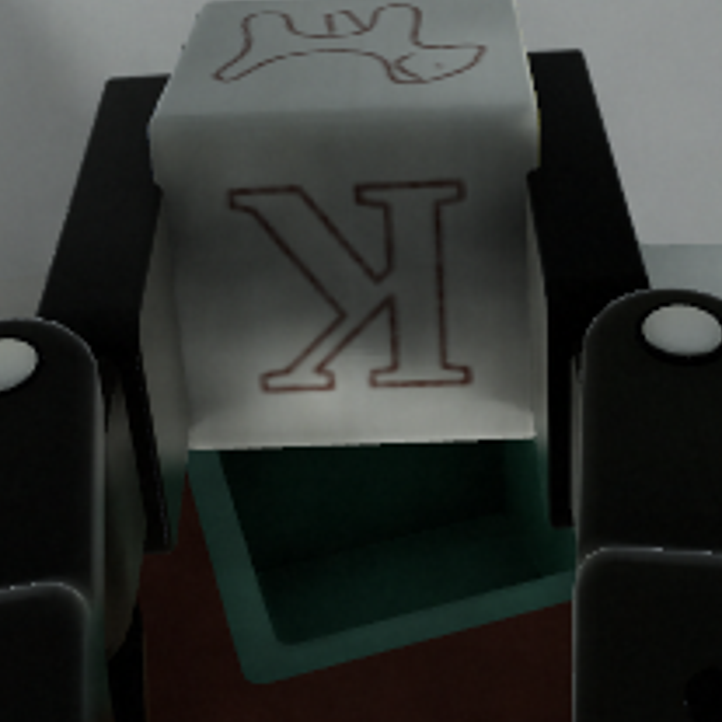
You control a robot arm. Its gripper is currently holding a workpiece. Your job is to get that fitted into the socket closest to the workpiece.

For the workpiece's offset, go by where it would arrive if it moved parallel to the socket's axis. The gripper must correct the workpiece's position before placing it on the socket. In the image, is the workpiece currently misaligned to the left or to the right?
To the left

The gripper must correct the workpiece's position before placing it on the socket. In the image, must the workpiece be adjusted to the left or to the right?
To the right

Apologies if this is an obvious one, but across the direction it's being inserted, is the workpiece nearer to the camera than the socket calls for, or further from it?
further

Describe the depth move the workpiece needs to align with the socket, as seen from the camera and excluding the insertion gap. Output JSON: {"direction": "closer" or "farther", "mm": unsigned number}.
{"direction": "closer", "mm": 2.5}

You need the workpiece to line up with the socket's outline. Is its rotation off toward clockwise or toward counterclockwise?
It's off toward clockwise.

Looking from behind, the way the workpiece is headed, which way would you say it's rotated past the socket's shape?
Clockwise.

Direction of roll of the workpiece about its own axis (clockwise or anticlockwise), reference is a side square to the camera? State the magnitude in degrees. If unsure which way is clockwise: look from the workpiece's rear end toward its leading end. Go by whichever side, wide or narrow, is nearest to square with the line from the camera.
4° clockwise
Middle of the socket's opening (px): (403, 490)
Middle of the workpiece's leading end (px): (368, 351)
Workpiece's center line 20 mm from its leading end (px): (356, 154)
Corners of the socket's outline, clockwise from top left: (211, 434), (499, 370), (625, 556), (278, 648)
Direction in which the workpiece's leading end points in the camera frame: [0.04, 0.95, 0.32]
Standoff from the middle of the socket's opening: 13.7 mm
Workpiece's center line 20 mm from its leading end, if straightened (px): (356, 155)
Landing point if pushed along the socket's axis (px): (376, 475)
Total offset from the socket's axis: 3.5 mm
